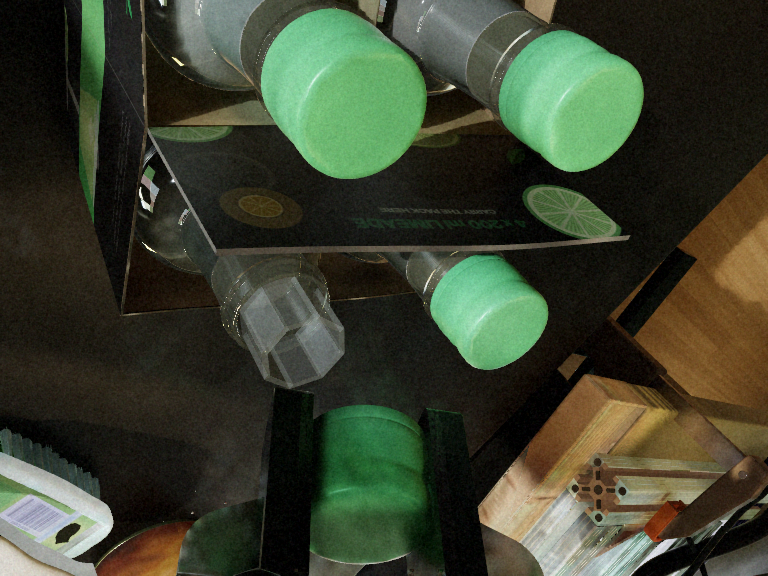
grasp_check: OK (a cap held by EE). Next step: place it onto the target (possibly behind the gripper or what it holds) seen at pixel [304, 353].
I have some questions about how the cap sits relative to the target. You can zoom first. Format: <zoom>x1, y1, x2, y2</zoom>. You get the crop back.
<zoom>180, 276, 480, 576</zoom>
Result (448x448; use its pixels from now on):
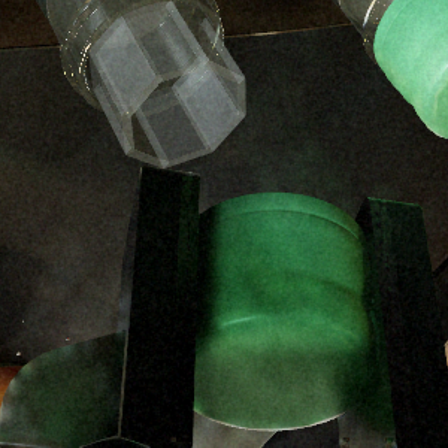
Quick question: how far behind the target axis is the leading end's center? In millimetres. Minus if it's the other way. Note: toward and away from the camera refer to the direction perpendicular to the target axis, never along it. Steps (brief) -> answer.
Leading end at (272, 253), target at (185, 116)
Gap along the axis ≈ 25.7 mm
Pushed straight on, it lands at (198, 126)
Its miss has a component of 15.1 px away from the viewer
Scale that way ≈ 4.51 px/mm
Offset = 15.1 / 4.51 = 3.3 mm
Final answer: 3.3
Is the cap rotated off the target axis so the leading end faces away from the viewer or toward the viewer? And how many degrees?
8 degrees away
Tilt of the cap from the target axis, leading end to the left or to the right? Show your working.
Leading end at (272, 253)
10 mm back along its center line: (273, 318)
If it were straight, that would be at (306, 311)
The difference has a component of 31.7 px to the left
At about 8.09 px/mm, that's 31.7 / 8.09 = 3.9 mm
Its rear end leans asin(3.9 / 10) = 23° that way, so its leading end points to the right
Final answer: right
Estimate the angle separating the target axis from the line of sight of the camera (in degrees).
48
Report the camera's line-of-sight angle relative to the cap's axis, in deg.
52
